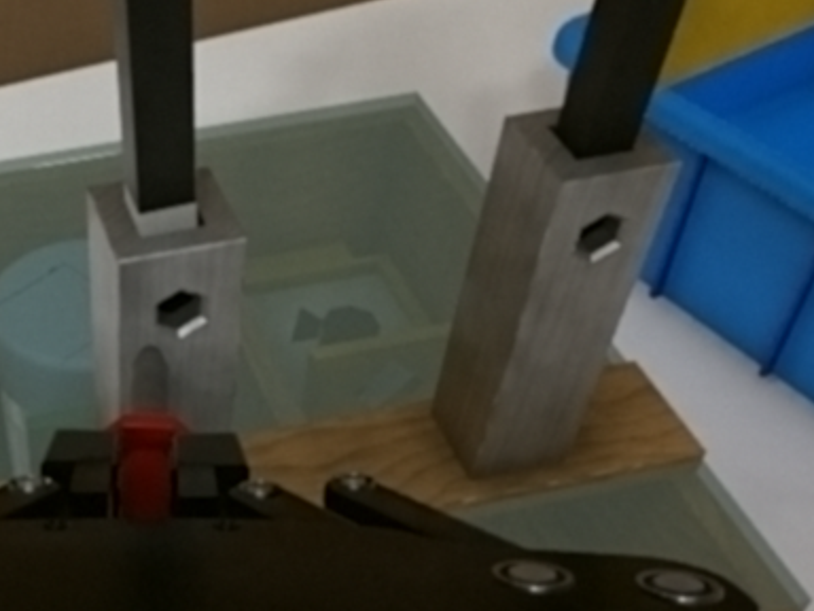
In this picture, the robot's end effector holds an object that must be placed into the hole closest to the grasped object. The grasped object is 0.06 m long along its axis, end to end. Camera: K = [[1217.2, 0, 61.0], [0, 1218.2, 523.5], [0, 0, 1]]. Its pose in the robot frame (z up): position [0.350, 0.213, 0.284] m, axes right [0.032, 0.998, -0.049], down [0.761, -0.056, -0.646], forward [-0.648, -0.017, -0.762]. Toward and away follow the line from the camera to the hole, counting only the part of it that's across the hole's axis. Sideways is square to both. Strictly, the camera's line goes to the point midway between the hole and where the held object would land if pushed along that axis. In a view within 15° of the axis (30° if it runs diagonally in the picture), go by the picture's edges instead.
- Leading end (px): [150, 352]
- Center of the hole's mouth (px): [180, 313]
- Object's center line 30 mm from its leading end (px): [146, 473]
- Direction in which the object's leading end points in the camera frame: [0.07, -0.65, 0.75]
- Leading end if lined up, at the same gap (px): [187, 328]
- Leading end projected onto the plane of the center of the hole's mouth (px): [144, 337]
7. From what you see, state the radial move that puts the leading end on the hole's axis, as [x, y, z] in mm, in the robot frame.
[-1.0, 5.7, 3.5]
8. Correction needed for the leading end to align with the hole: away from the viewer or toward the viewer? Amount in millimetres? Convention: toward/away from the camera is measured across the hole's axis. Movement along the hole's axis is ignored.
Toward, 1.6 mm
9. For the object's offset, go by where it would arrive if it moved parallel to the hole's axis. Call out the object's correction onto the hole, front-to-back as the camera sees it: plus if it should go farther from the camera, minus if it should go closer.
-1.6 mm
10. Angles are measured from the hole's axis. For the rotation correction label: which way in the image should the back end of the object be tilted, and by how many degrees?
Right, 12°
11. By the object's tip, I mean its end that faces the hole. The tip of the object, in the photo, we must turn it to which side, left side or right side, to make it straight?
left
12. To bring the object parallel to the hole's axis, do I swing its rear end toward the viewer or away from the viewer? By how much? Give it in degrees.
Away, 14°
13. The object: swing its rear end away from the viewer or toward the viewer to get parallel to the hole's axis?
Away
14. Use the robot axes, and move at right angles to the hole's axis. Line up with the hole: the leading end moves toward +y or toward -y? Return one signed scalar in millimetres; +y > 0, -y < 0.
5.7
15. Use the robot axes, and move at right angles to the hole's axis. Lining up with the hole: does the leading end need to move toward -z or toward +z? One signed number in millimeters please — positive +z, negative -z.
3.5
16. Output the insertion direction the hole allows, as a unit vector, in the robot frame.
[-0.98, -0.18, 0.00]
